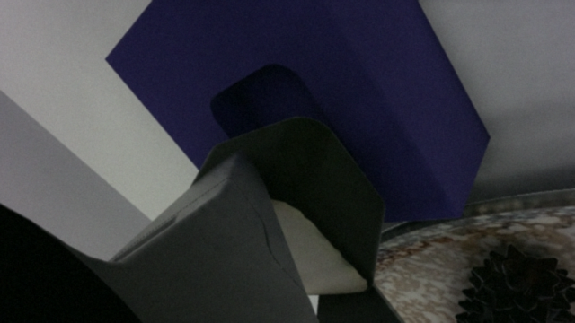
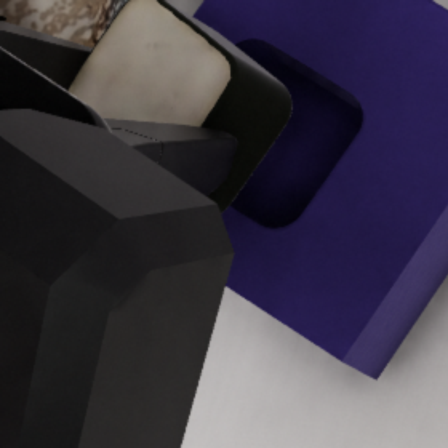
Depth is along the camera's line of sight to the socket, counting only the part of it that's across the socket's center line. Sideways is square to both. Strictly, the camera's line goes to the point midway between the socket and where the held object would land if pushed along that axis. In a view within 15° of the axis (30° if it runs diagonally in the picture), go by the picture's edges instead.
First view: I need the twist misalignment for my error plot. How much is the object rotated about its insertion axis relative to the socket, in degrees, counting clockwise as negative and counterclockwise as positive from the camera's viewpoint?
-6.5°
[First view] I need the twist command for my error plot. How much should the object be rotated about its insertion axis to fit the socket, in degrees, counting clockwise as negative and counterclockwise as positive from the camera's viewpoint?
6.5°
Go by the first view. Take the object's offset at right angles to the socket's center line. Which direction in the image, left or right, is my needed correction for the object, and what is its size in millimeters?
Left, 10.5 mm
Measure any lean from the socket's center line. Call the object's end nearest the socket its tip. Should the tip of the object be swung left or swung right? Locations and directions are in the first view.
It should be swung right.
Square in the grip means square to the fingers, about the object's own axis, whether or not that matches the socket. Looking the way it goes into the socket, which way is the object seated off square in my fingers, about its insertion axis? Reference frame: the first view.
Clockwise
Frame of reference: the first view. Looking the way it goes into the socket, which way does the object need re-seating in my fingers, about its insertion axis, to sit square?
Counterclockwise
